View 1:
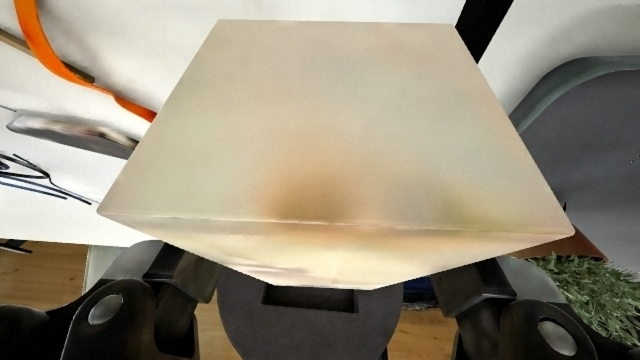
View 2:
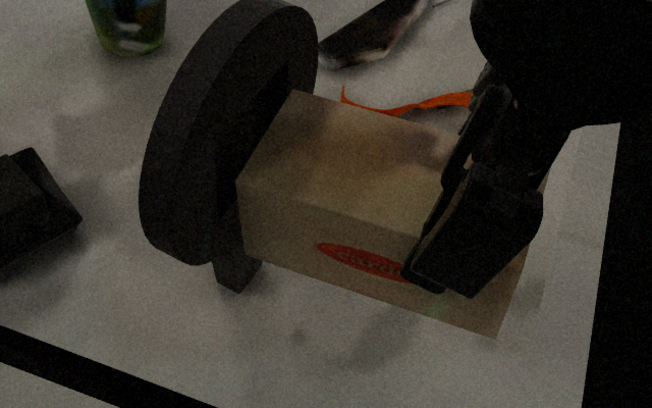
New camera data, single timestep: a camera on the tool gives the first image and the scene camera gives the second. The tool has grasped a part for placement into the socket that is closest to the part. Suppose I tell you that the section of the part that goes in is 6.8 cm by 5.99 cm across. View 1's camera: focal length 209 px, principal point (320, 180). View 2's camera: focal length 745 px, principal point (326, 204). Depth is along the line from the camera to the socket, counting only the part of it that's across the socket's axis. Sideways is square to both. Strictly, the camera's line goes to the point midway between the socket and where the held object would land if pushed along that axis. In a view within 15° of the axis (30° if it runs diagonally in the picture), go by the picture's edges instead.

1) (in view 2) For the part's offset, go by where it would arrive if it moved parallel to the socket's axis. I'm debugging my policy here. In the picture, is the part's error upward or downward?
Downward
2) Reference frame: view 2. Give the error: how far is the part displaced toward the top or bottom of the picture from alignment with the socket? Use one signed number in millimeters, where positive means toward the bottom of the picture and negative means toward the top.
+12 mm
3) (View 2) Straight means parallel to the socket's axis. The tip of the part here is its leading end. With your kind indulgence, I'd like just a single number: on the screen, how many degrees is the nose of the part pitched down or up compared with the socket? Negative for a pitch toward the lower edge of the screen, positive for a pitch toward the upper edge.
-7°
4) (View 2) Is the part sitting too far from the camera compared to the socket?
Yes
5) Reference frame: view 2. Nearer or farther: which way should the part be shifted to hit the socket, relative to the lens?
Nearer
